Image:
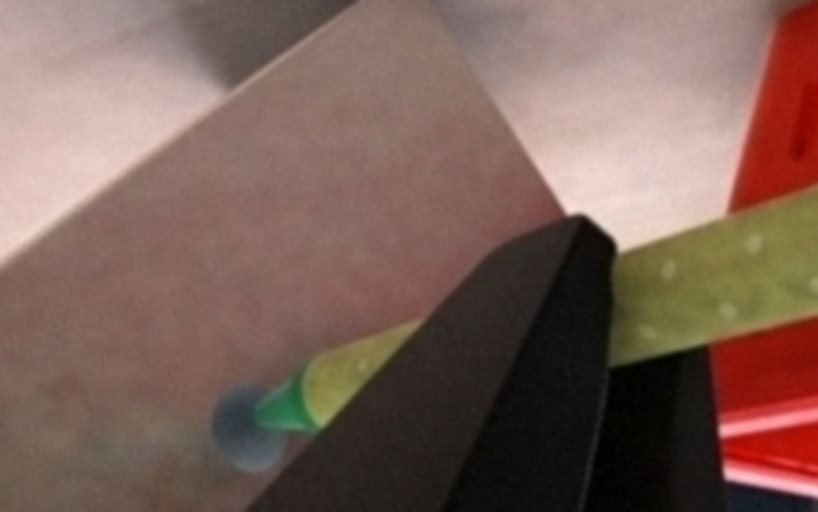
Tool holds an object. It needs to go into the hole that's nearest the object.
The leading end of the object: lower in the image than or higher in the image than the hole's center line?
higher

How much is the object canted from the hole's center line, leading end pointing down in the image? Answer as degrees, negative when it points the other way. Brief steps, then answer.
Leading end at x=259, y=416
50 mm back along its center line: x=616, y=310
If it were straight, that would be at x=611, y=306
The difference has a component of 5.8 px down in the image
At about 13.56 px/mm, that's 5.8 / 13.56 = 0.4 mm
Its back end leans asin(0.4 / 50) = 0° that way
Answer: 0

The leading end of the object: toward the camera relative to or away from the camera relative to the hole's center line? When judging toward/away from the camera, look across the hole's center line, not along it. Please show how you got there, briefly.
Leading end at x=259, y=416, hole at x=250, y=427
Gap along the axis ≈ 3.6 mm
Pushed straight in, it lands at x=241, y=421
Its miss has a component of 6.9 px toward the camera
Scale that way ≈ 8.13 px/mm
Offset = 6.9 / 8.13 = 0.8 mm
Answer: toward

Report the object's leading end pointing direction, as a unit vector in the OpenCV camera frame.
[-0.61, 0.18, 0.77]

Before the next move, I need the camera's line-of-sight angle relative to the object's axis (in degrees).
33 degrees
